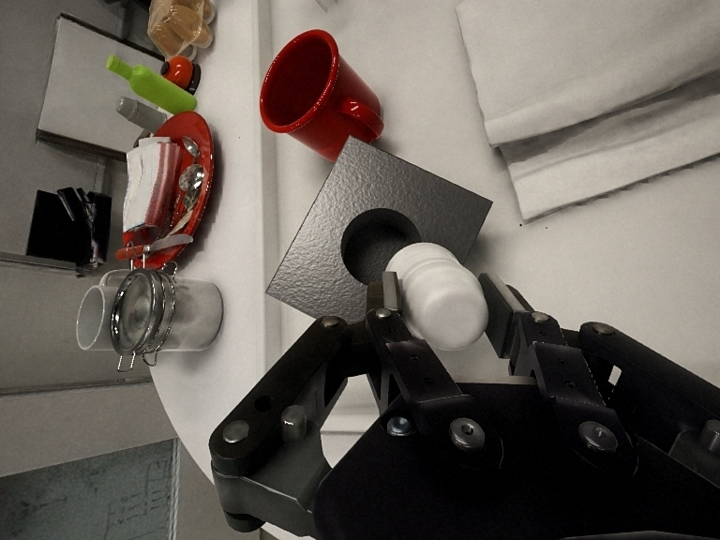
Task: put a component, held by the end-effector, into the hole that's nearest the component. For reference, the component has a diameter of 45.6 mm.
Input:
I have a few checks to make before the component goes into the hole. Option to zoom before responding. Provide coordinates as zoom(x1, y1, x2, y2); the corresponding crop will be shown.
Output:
zoom(290, 110, 600, 420)
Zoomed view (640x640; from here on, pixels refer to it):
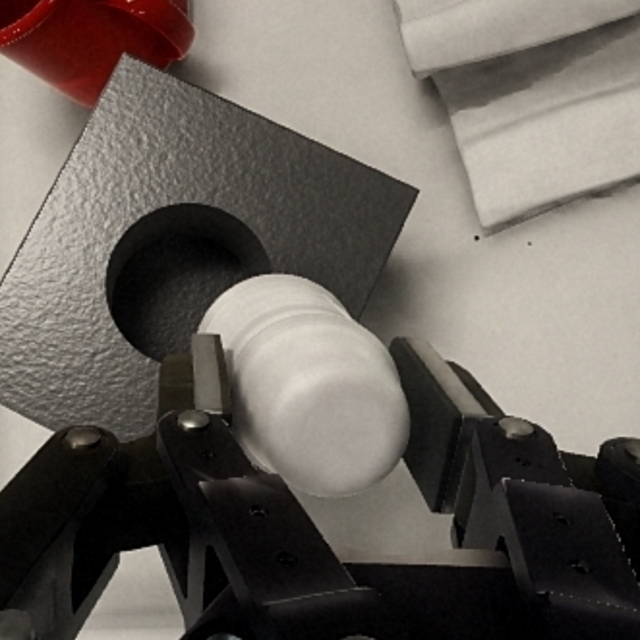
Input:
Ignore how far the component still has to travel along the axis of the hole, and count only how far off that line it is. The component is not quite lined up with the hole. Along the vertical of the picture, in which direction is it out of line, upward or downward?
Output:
Downward
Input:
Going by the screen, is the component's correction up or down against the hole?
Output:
The correction is up on the screen.
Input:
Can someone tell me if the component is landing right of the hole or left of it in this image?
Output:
It's landing right of it.
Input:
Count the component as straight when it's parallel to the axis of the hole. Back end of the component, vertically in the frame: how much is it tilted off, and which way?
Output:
17.3°, down
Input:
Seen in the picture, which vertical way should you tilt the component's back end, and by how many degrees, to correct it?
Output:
Up, 17.3°
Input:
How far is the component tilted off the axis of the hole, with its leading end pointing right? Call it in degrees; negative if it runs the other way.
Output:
+0.5
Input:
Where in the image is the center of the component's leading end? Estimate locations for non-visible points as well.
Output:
(274, 354)
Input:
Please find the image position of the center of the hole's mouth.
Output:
(189, 284)
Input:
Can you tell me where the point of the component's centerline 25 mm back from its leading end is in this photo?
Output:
(290, 375)
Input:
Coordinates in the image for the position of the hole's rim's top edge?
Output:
(188, 202)
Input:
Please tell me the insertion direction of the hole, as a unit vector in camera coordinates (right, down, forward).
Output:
[0.01, 0.14, 0.99]
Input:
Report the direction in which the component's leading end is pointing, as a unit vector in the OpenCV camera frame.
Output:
[0.02, -0.17, 0.99]
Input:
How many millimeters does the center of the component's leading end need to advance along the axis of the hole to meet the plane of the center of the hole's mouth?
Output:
Unclear from nearly end-on: roughly 0 to 23 mm. A side view would settle it.
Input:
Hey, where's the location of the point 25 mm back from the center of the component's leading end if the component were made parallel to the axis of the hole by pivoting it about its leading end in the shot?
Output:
(291, 344)
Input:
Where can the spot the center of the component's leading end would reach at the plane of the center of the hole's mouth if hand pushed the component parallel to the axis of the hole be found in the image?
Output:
(269, 358)
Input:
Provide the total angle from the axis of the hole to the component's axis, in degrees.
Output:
17.4
